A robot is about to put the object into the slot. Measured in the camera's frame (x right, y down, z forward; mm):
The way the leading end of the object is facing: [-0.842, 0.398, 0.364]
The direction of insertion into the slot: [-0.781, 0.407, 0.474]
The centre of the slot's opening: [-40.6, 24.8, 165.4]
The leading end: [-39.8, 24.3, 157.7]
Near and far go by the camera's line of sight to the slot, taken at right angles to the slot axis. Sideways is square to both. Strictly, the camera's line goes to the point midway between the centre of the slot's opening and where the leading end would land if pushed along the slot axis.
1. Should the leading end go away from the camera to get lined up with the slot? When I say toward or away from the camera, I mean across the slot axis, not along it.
yes
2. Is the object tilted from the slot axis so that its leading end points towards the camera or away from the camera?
towards
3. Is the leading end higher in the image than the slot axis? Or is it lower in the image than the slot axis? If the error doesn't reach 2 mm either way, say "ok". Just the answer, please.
ok
